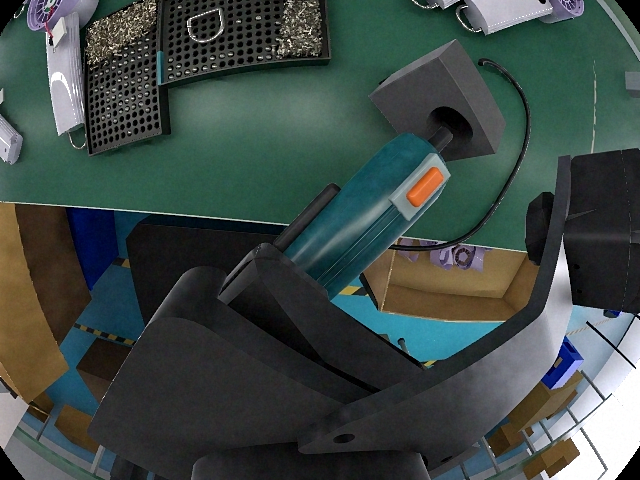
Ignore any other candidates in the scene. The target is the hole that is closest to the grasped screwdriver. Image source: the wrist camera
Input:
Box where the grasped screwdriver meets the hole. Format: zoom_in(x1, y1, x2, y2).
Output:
zoom_in(330, 40, 540, 250)
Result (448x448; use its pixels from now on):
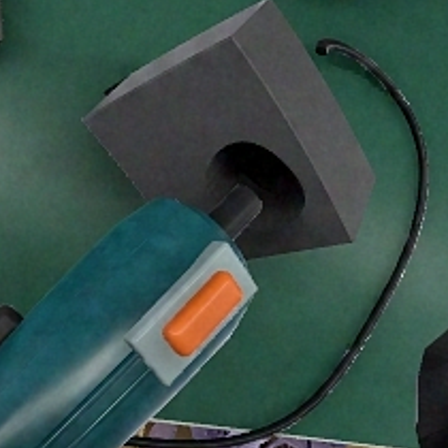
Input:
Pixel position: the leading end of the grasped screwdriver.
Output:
(249, 197)
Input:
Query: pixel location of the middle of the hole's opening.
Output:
(253, 188)
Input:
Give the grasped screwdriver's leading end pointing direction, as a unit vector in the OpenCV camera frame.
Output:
[0.70, -0.71, -0.12]
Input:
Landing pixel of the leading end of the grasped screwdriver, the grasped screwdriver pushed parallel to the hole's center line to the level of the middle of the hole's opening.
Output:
(254, 187)
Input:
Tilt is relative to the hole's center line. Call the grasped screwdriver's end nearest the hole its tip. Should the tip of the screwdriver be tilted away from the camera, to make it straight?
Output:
Yes
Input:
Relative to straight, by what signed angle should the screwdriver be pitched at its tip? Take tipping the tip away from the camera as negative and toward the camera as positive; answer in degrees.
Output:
-19°
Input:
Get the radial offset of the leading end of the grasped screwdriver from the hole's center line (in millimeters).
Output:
0.5
